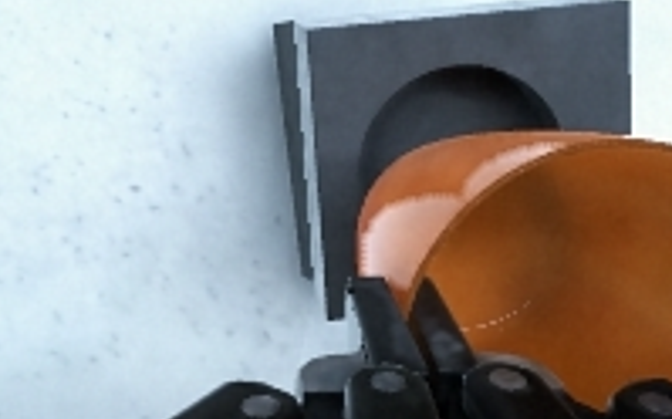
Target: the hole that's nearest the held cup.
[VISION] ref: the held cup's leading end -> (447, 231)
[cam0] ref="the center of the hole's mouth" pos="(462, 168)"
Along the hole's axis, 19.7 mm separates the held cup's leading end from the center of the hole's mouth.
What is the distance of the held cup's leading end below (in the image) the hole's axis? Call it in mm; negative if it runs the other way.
12

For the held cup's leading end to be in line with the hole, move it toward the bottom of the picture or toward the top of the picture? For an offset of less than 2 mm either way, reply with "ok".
Up

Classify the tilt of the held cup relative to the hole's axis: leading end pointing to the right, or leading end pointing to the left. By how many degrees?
Left, 4.9 deg

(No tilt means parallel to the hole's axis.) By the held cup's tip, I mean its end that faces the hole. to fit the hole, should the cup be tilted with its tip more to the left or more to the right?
right

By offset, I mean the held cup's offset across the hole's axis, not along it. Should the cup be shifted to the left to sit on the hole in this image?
No

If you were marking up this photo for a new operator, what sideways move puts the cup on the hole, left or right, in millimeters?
Right, 9 mm

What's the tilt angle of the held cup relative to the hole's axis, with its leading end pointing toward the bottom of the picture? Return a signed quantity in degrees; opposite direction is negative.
1.3

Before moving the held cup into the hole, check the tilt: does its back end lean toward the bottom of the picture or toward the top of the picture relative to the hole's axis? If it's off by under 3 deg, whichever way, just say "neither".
neither

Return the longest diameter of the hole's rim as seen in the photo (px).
211 px

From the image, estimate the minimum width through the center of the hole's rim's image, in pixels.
198 px

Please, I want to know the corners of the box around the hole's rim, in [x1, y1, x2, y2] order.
[358, 64, 565, 268]

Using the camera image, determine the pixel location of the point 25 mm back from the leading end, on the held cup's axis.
(485, 261)

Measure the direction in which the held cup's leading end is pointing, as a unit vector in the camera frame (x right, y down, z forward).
[-0.12, -0.16, 0.98]

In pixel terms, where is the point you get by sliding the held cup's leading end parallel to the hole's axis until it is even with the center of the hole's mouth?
(428, 210)
